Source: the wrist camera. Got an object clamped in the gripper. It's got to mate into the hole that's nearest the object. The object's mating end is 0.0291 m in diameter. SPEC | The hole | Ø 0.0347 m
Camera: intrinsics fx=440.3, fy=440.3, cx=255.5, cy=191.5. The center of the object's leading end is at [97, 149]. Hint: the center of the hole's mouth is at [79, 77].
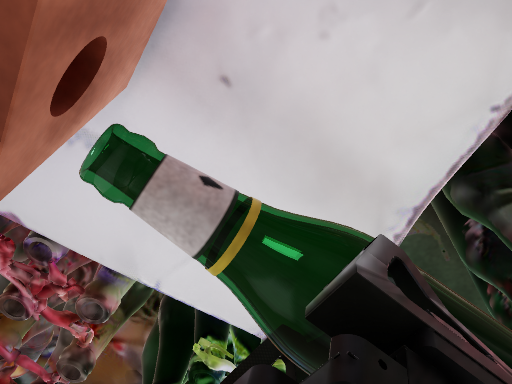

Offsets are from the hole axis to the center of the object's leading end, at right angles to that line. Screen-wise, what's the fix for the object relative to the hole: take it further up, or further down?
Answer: Take it further up on the screen.

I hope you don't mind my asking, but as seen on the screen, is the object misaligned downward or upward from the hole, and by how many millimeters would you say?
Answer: Downward, 19.4 mm

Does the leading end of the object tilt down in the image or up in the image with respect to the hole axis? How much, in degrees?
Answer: 0°

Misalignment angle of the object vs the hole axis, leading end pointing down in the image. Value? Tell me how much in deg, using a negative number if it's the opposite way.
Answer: 0

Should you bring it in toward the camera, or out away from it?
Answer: In toward the camera

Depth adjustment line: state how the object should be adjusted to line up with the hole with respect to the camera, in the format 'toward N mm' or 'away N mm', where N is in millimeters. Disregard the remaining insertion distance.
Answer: toward 9.1 mm
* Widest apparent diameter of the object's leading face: 67 px
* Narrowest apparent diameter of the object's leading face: 11 px
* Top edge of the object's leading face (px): [115, 121]
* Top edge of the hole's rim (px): [106, 38]
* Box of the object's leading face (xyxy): [77, 121, 116, 176]
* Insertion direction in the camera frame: [-0.82, -0.54, -0.18]
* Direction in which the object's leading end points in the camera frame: [-0.82, -0.54, -0.18]
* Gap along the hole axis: 17.8 mm
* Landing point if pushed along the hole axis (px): [56, 123]
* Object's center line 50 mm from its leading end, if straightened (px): [204, 216]
